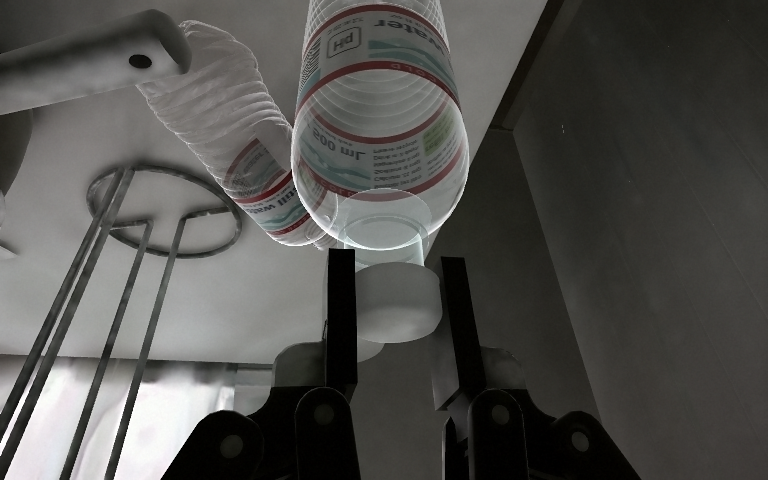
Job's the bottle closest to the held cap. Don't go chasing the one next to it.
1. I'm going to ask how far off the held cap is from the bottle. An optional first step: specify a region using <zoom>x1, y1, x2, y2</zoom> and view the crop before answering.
<zoom>290, 160, 500, 370</zoom>
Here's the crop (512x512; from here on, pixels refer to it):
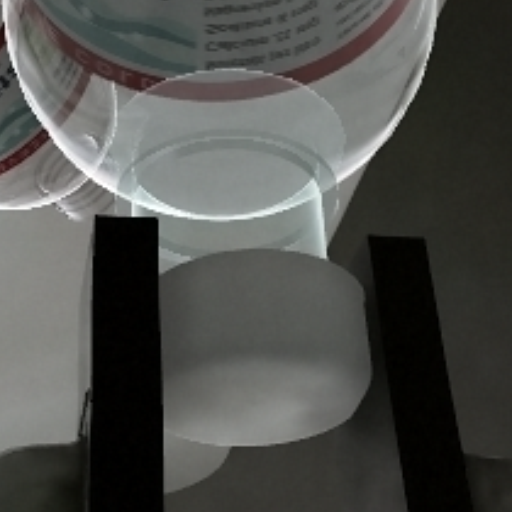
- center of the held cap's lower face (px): (249, 313)
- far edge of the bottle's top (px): (230, 269)
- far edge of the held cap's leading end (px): (252, 368)
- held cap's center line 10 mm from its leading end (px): (255, 390)
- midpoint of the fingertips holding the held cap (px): (246, 264)
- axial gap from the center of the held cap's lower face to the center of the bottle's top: 15 mm
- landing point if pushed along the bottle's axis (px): (244, 209)

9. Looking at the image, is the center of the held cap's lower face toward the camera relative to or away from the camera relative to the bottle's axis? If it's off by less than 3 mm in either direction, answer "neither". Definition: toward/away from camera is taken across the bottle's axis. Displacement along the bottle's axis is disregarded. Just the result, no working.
neither
